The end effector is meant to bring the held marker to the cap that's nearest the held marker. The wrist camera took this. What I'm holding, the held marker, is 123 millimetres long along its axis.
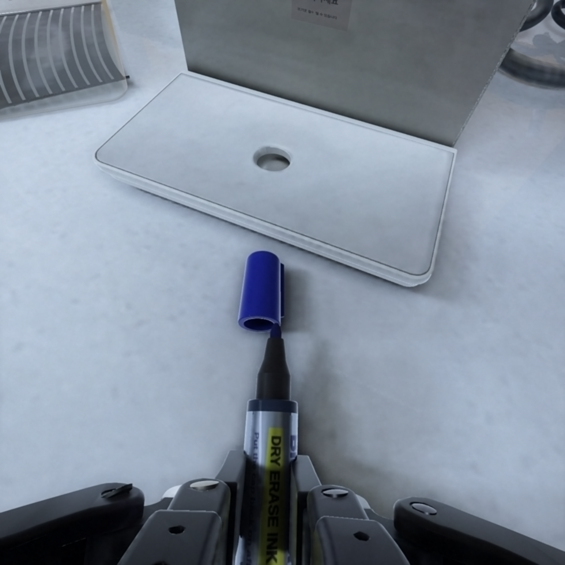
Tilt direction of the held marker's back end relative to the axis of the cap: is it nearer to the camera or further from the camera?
Further

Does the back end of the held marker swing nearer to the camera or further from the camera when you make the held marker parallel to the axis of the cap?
Nearer

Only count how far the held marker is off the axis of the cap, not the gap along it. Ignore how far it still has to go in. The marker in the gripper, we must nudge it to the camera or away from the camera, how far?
Away from the camera, 9.4 mm.
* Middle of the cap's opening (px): (259, 324)
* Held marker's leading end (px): (276, 322)
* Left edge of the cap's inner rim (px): (243, 323)
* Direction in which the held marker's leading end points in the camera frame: [0.04, -0.91, 0.42]
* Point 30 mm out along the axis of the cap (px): (254, 395)
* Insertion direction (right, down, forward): [0.03, -0.87, 0.50]
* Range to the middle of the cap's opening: 14.5 cm
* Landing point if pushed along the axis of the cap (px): (276, 316)
